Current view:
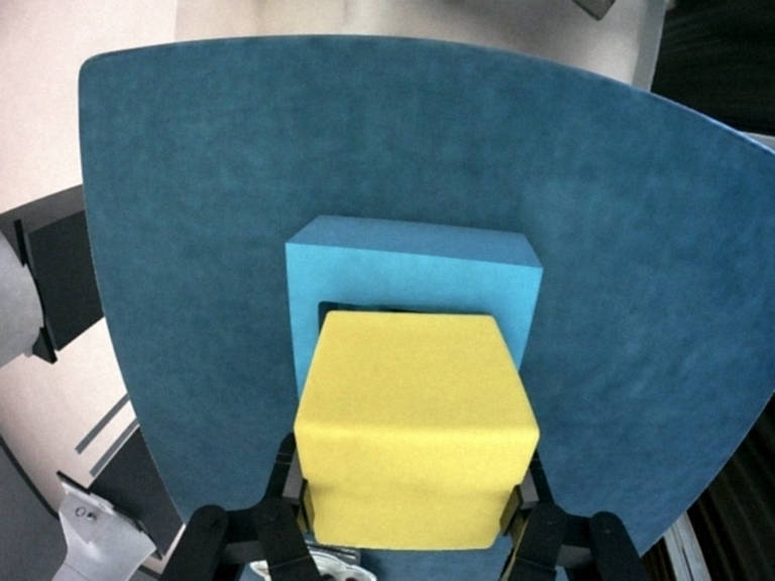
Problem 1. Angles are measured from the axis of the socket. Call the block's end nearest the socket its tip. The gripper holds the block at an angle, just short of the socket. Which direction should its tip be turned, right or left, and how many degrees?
Right, 7 degrees
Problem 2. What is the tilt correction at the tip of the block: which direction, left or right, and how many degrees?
Right, 7°
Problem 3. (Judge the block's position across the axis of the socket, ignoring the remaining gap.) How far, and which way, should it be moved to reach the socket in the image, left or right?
8.5 mm left
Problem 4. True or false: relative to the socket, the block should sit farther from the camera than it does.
True
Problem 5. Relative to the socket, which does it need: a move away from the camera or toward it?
away
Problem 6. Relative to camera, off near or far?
Near
